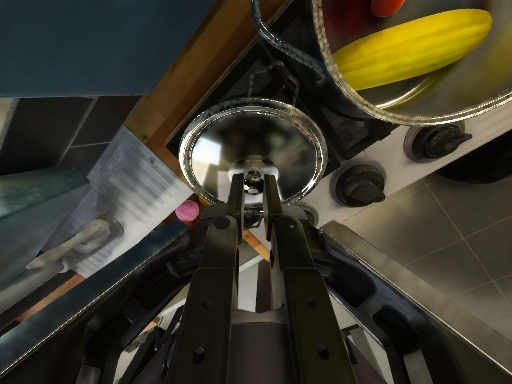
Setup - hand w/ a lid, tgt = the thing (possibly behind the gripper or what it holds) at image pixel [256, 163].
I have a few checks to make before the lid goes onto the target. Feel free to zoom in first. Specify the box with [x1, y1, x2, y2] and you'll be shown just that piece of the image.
[130, 10, 390, 270]
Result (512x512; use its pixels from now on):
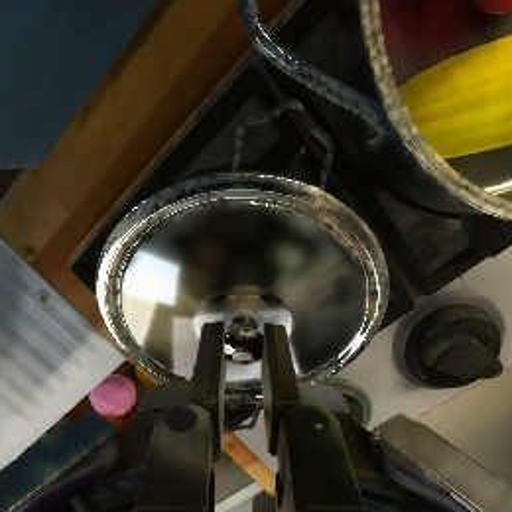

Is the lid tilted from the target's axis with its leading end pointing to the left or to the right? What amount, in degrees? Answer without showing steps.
5° left

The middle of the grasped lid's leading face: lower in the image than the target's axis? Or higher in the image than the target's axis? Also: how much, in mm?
0 mm

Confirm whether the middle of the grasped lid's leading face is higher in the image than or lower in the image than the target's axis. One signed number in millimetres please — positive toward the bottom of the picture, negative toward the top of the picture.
0

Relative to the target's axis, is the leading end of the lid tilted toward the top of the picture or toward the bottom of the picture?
Up

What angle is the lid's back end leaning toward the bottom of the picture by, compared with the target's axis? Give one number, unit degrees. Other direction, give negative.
26

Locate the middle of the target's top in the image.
(248, 303)

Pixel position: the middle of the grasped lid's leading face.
(242, 318)

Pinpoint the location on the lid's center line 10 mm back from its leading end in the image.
(242, 338)

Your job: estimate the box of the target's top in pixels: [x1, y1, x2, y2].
[135, 169, 369, 403]

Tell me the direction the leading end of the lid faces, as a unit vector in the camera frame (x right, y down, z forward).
[-0.01, -0.77, 0.64]

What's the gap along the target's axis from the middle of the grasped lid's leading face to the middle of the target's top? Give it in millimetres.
Can't tell exactly from nearly end-on: roughly 16 to 31 mm. A side view would settle it.

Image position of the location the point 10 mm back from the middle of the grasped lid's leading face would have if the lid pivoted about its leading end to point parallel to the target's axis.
(239, 326)

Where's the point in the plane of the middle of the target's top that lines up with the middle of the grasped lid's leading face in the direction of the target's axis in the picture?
(248, 302)

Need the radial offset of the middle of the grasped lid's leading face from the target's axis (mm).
0
